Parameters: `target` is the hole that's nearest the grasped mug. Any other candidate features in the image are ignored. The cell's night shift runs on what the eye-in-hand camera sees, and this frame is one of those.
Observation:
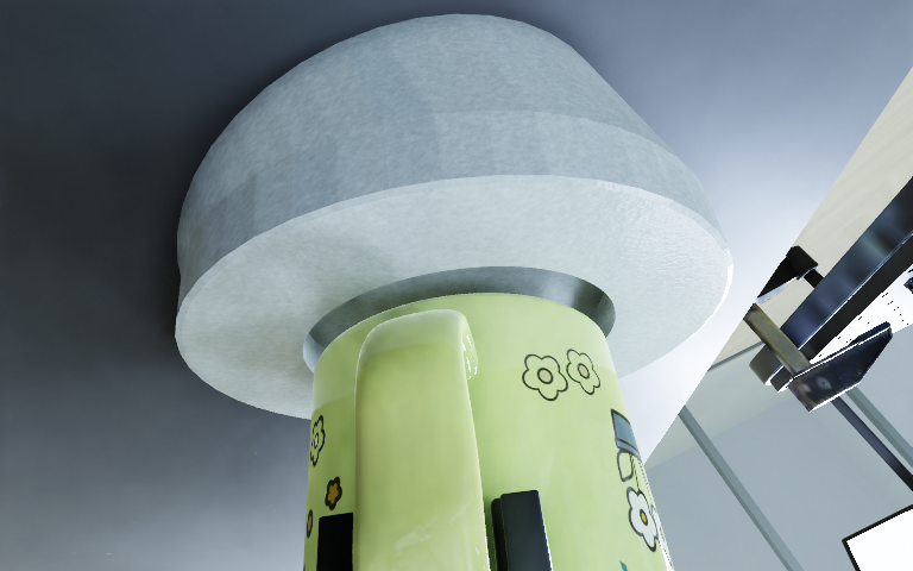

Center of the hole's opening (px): (461, 347)
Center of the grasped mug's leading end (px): (461, 371)
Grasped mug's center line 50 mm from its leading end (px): (483, 558)
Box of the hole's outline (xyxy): [303, 266, 614, 399]
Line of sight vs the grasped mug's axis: 64 deg
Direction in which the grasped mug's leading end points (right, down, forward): [-0.10, -0.82, 0.56]
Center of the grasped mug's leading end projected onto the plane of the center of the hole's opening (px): (459, 355)
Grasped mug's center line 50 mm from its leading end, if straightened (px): (487, 559)
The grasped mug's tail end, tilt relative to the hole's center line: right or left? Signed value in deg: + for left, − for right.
1
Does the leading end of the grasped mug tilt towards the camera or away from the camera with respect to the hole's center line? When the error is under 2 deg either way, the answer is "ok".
Away
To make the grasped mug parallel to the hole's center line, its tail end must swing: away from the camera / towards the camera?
Away
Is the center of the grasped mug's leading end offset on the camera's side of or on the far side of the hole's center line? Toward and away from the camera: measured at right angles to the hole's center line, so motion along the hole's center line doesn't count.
Far side
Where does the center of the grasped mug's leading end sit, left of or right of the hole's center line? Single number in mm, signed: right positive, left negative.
-0.8
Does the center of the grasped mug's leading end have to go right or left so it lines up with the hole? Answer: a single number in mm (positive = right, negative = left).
0.8
